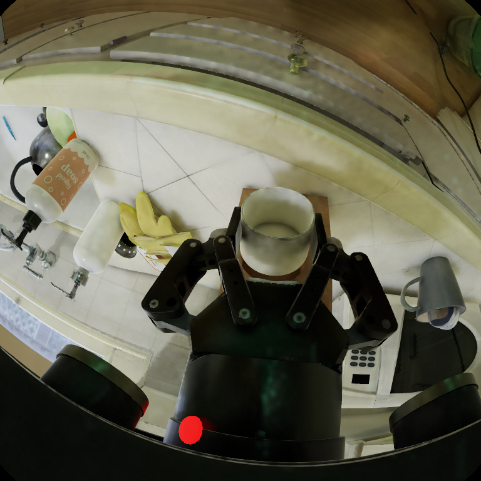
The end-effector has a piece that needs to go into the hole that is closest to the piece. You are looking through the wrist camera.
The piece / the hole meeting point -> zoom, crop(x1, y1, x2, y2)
crop(190, 210, 320, 340)
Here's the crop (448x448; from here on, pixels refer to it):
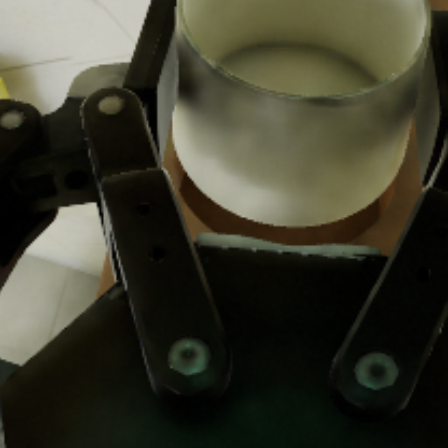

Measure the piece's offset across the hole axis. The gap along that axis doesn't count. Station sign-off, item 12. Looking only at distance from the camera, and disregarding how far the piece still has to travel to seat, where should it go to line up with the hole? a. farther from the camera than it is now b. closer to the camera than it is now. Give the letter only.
a

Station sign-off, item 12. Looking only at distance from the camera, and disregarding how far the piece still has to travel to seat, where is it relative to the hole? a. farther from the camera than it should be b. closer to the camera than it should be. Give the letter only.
b

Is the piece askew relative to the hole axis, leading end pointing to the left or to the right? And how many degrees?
Right, 1°

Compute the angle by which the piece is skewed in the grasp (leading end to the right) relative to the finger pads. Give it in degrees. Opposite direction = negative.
0

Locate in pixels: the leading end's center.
(289, 130)

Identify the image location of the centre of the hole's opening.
(285, 158)

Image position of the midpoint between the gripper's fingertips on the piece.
(299, 22)

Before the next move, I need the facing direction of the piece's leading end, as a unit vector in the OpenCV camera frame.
[0.07, 0.52, 0.85]

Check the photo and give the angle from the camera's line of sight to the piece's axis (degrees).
30°

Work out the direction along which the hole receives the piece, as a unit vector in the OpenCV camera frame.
[0.06, 0.54, 0.84]

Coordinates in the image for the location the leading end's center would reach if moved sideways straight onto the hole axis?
(291, 112)

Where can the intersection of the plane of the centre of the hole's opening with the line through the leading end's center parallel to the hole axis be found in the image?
(283, 174)
